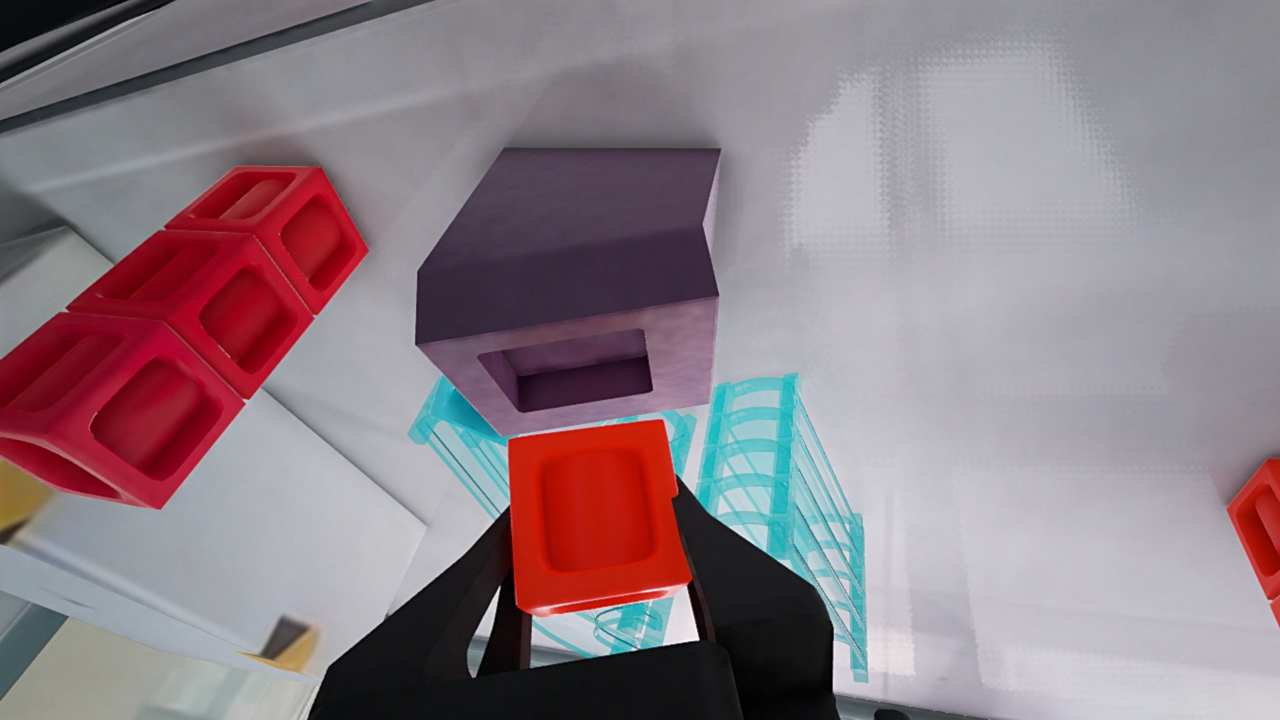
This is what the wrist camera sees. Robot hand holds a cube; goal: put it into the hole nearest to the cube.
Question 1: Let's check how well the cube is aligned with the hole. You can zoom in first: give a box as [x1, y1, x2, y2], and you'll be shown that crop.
[330, 250, 750, 670]
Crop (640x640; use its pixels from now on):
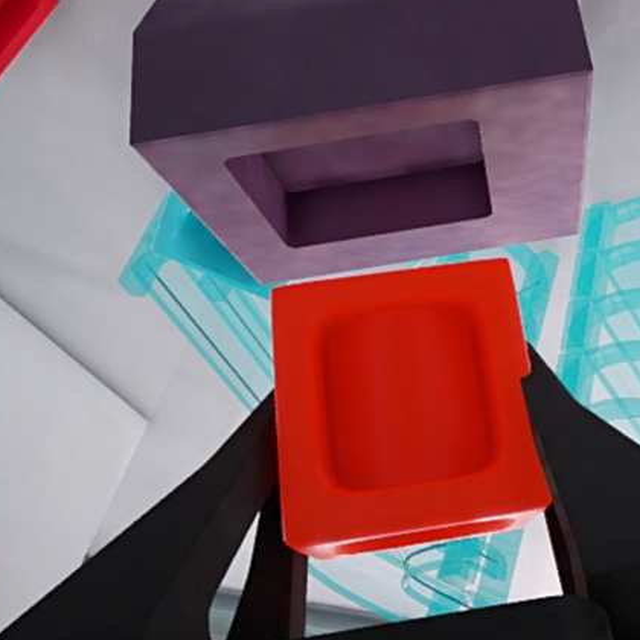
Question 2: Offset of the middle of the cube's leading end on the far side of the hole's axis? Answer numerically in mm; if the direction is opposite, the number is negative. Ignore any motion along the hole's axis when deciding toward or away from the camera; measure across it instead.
2.4
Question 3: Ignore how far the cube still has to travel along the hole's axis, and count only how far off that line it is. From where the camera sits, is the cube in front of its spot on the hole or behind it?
behind
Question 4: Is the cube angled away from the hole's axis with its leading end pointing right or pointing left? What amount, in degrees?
left, 1°
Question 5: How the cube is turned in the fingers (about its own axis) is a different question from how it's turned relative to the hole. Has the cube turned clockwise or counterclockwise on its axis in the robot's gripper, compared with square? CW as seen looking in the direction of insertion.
clockwise
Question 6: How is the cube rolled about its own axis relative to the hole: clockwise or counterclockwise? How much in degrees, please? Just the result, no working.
clockwise, 7°
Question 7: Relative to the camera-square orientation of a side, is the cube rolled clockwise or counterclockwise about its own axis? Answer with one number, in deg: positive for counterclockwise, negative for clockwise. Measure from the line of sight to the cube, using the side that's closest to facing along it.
0
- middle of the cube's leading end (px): (394, 304)
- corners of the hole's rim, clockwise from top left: (219, 159), (478, 117), (493, 216), (289, 249)
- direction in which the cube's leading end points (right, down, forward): [-0.15, -0.89, 0.43]
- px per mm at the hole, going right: 4.7
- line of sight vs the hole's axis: 65°
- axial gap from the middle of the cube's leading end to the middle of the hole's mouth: 24.7 mm
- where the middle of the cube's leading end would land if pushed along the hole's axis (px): (383, 194)
